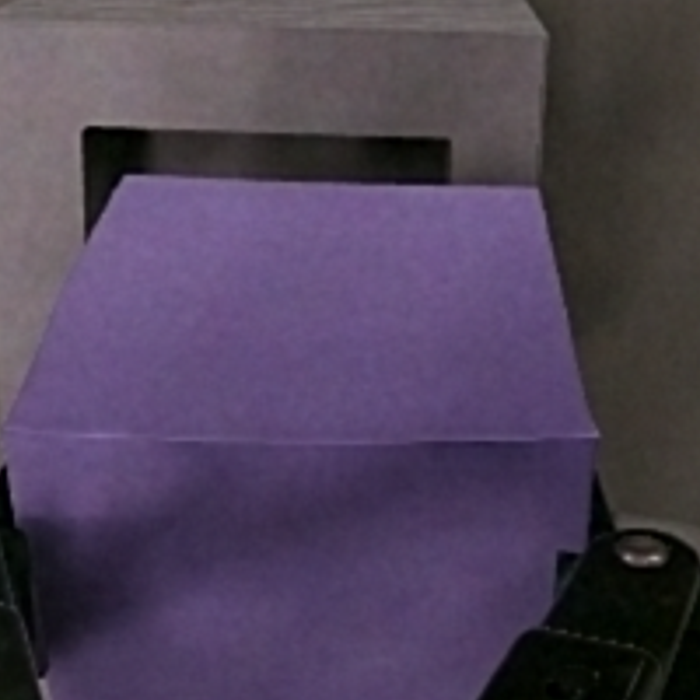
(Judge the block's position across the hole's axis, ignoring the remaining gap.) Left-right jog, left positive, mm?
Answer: 12 mm

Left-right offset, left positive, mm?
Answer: -12 mm

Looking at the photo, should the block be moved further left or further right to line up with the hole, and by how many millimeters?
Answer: Further left, 12 mm

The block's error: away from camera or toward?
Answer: Toward the camera.

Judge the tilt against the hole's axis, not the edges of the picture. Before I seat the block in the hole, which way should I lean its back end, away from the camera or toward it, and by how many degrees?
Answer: Toward the camera, by 7 degrees.

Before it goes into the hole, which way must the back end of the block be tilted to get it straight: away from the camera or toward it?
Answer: The back end must be tilted 7° toward the camera.

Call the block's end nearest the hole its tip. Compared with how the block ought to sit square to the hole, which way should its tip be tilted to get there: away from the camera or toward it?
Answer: Away from the camera
